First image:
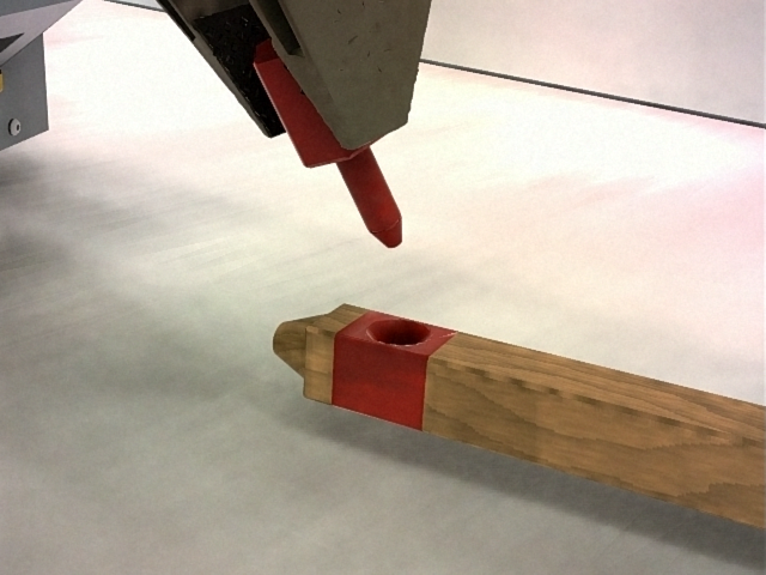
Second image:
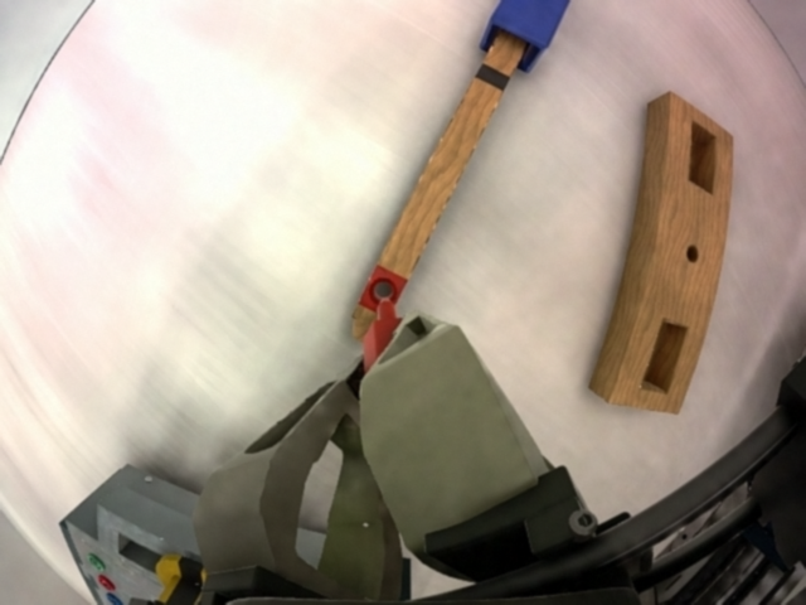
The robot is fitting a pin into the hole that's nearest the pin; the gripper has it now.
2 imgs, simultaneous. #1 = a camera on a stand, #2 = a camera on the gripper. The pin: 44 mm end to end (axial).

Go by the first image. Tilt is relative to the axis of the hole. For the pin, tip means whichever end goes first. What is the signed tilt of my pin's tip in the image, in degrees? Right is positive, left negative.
26°
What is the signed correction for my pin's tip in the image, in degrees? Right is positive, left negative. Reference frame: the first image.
-26°
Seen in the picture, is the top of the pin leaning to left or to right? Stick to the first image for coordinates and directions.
left
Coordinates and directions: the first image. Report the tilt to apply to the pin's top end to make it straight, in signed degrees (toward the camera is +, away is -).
-8°
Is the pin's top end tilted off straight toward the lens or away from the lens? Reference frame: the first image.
Toward the lens, 8 degrees.
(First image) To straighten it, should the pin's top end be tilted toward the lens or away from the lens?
Away from the lens, 8 degrees.
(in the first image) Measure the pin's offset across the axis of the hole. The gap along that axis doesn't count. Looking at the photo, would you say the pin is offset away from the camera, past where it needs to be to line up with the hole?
No
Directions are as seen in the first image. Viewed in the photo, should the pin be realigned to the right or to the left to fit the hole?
Right
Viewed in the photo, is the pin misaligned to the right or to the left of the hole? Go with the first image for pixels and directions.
Left
